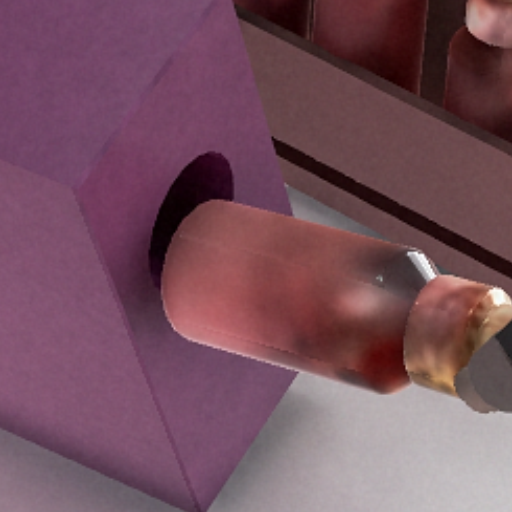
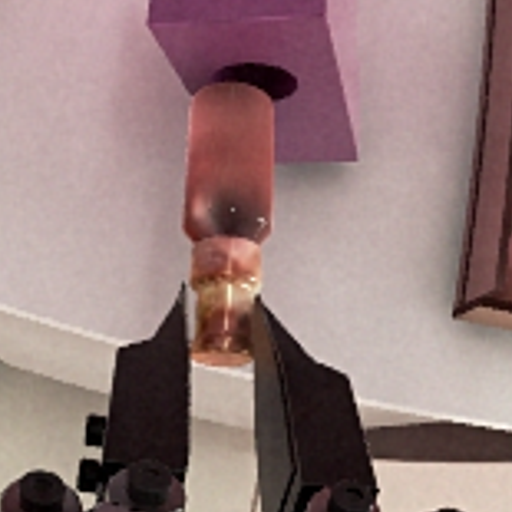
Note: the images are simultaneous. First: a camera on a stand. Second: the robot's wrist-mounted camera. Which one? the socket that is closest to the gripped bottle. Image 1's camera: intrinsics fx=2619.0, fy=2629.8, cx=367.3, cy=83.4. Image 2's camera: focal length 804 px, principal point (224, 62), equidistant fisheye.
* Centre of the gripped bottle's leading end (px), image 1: (196, 266)
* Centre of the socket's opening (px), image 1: (192, 223)
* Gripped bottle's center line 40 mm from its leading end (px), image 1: (461, 336)
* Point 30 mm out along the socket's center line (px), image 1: (385, 300)
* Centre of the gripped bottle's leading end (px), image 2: (232, 101)
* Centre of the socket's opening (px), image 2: (254, 83)
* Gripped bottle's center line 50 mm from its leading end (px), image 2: (223, 316)
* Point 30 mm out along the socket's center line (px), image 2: (246, 212)
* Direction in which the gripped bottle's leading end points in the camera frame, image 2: [0.04, -0.82, 0.57]
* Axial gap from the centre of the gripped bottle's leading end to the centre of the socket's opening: 3.6 mm
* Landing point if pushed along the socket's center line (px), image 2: (233, 87)
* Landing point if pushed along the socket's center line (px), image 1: (173, 257)
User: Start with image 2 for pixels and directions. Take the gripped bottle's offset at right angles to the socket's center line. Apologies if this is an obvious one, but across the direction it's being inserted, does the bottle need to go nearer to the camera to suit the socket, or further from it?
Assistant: nearer
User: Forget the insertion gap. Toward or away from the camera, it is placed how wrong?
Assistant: Too far away from the camera
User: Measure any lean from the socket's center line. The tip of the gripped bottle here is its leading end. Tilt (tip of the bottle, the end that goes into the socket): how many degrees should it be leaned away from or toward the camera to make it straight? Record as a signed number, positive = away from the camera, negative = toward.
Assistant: -7.5°
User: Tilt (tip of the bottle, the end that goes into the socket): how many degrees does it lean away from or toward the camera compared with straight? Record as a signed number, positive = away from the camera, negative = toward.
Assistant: 7.5°
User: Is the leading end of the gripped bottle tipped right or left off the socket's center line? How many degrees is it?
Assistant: Left, 1.5°
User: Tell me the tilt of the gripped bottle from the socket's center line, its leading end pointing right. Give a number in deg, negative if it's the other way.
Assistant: -1.5
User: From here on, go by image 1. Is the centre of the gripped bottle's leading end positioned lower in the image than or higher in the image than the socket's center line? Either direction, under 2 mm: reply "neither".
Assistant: Lower
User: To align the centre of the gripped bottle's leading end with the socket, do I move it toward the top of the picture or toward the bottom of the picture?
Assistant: Up
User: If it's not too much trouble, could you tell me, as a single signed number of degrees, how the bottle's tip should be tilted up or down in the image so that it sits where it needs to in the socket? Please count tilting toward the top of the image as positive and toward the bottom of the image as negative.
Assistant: +6.1°
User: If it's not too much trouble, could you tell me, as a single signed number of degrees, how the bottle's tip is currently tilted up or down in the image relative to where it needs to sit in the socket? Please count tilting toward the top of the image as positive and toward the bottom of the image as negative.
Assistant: -6.1°
